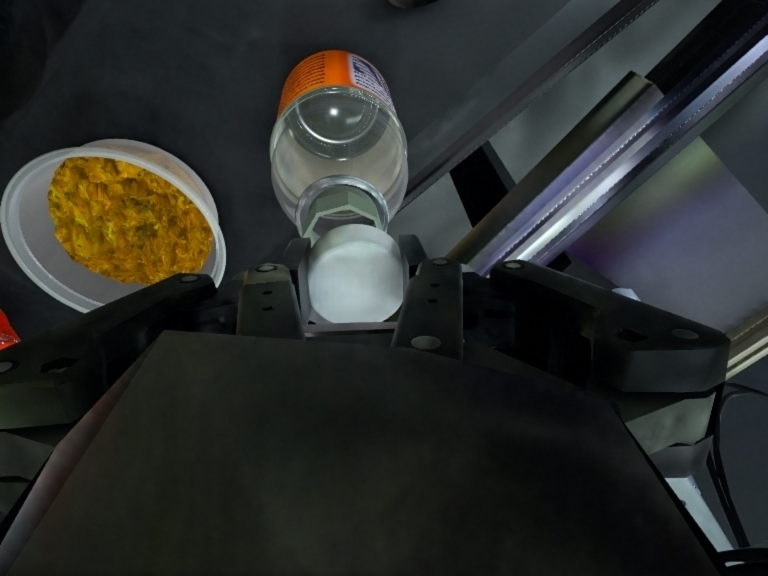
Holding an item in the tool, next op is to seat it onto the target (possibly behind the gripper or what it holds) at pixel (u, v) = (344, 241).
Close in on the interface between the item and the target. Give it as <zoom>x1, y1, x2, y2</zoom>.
<zoom>250, 170, 450, 370</zoom>
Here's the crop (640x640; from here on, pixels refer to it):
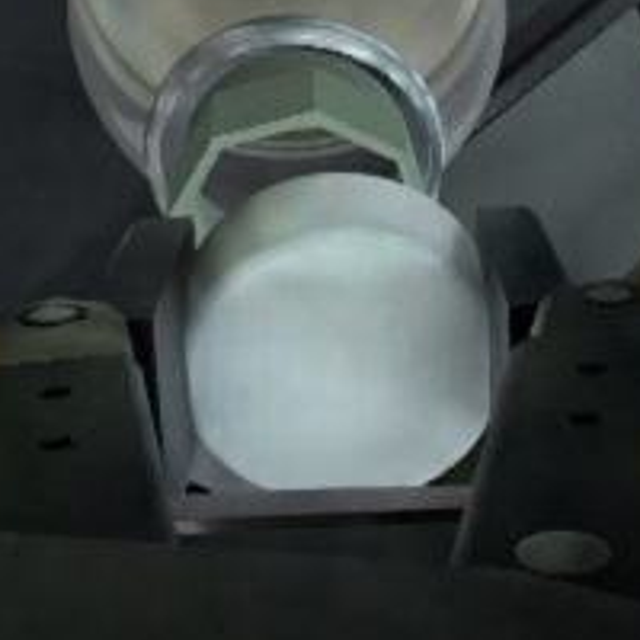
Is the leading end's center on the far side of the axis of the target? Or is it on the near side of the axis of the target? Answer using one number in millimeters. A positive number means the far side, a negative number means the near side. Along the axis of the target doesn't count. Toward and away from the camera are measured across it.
8.6
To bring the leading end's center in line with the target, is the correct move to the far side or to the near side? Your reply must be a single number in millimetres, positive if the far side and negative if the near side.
-8.6
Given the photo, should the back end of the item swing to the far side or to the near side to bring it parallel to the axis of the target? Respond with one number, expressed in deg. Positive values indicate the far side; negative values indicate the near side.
5
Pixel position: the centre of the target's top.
(301, 228)
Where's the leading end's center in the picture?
(338, 312)
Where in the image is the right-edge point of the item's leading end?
(493, 304)
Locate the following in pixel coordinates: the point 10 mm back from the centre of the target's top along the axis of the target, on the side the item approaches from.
(304, 280)
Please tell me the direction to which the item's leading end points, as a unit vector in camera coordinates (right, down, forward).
[-0.08, -0.55, 0.83]
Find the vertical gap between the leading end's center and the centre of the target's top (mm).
4.2
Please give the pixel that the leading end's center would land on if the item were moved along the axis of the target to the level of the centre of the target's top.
(337, 290)
